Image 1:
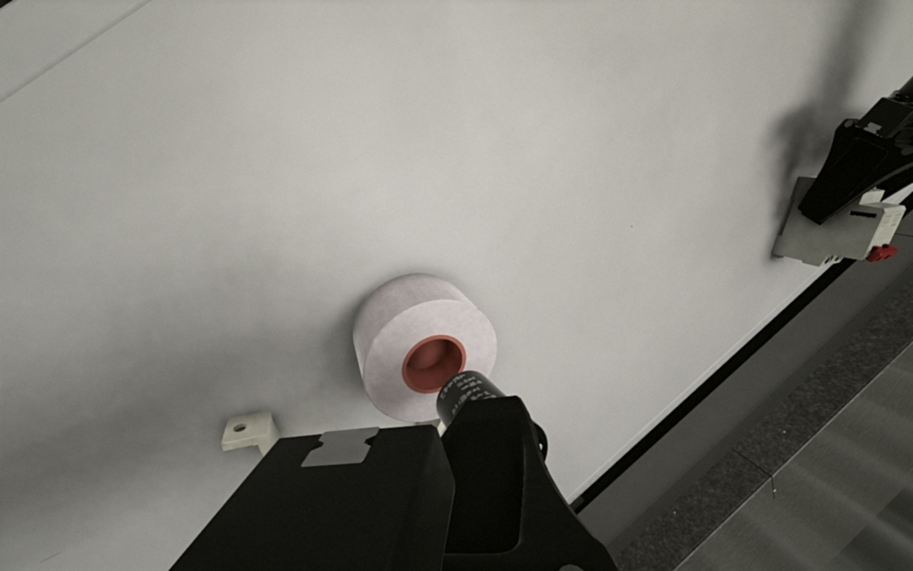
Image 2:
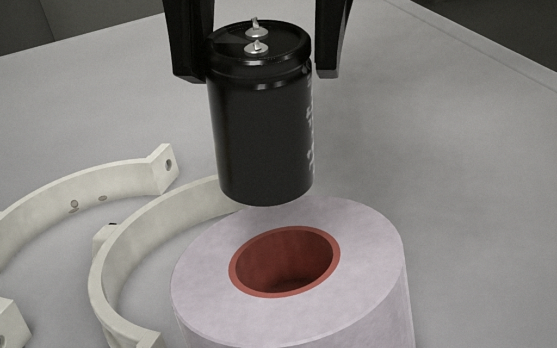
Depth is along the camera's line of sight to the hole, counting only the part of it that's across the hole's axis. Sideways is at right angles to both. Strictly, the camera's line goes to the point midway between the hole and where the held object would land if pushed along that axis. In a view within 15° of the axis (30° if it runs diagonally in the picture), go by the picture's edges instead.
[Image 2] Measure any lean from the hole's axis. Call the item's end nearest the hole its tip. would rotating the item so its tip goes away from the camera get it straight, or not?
no
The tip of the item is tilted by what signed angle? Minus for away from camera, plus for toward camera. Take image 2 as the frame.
-6°
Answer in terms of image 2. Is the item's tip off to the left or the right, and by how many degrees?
The left, 8°
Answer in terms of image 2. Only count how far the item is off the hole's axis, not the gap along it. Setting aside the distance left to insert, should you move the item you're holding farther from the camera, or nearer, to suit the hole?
Farther
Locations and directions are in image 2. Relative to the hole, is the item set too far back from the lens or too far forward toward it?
Too far forward toward the lens, 4 mm.
